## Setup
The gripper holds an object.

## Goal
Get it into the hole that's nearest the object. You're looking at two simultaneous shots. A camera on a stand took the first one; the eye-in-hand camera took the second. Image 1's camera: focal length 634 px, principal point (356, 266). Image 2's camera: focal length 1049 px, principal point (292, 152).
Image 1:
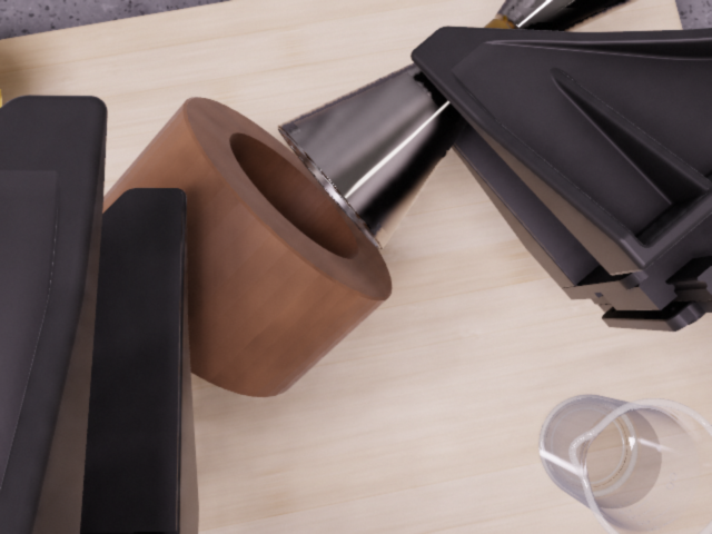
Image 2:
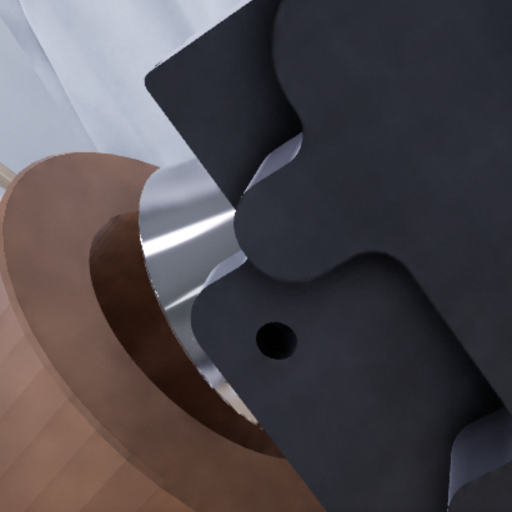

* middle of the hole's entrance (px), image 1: (297, 195)
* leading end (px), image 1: (328, 189)
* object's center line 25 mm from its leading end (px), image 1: (395, 132)
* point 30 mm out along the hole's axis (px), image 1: (369, 121)
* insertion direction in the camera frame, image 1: [-0.70, 0.66, 0.27]
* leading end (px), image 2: (238, 297)
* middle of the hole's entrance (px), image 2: (225, 325)
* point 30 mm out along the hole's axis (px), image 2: (344, 194)
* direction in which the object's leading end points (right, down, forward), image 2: [-0.79, 0.51, 0.33]
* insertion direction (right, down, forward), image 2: [-0.61, 0.71, 0.34]
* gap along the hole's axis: 8.6 mm
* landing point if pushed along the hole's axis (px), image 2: (205, 335)
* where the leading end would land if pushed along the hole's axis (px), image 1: (308, 210)
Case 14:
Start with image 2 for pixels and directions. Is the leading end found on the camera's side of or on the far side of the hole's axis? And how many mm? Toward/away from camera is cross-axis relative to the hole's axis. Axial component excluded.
camera's side, 6.3 mm
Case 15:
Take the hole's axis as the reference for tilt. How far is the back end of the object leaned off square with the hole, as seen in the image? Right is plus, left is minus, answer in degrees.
16°
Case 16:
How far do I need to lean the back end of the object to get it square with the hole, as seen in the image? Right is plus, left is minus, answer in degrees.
-16°
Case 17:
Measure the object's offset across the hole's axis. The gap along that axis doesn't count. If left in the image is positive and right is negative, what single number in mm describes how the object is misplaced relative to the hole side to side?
+1.3 mm
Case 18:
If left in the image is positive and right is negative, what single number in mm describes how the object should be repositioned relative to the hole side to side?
-1.3 mm
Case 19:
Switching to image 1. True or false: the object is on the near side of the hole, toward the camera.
True
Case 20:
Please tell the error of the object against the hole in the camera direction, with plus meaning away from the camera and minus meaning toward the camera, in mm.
-3.5 mm
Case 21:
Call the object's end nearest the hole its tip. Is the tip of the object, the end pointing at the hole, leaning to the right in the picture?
No
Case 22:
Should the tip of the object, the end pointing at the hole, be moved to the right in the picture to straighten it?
Yes
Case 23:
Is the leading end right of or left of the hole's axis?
right
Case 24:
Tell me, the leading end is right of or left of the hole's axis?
right
